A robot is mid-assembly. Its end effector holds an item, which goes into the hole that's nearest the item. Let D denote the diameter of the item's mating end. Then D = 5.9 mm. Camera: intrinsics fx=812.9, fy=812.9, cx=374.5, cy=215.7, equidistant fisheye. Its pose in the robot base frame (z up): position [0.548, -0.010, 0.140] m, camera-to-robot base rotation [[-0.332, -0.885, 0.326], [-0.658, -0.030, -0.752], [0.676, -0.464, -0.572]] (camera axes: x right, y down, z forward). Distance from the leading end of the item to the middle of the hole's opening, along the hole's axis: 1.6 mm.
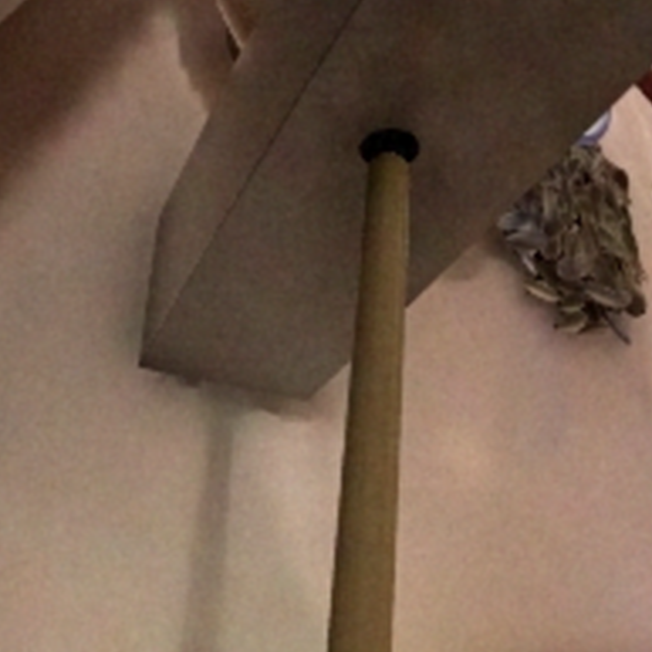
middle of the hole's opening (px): (389, 149)
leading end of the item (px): (389, 161)
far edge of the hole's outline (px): (390, 166)
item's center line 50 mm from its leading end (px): (366, 530)
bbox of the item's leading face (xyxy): [368, 148, 409, 173]
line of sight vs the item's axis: 50.4°
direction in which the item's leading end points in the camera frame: [0.06, -0.81, 0.58]
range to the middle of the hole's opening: 11.1 cm
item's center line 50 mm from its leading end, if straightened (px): (410, 527)
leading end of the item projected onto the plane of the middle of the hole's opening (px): (388, 152)
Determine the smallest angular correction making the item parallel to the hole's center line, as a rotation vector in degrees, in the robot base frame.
[2, 4, 3]
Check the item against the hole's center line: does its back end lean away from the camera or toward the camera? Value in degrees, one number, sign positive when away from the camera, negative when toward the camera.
1.1
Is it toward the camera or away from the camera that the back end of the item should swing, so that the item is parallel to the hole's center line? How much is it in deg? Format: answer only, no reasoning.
toward, 1.1°
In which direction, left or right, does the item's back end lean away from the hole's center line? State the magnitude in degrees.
left, 5.3°
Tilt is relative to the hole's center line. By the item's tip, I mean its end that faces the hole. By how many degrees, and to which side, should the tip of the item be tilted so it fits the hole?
5.3° to the left
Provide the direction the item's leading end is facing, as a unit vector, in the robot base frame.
[0.89, -0.45, 0.08]
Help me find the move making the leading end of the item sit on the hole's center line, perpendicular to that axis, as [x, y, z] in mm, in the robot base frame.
[0.1, 0.3, 0.6]
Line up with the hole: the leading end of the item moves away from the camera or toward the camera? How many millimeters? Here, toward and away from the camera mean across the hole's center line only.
toward, 0.6 mm
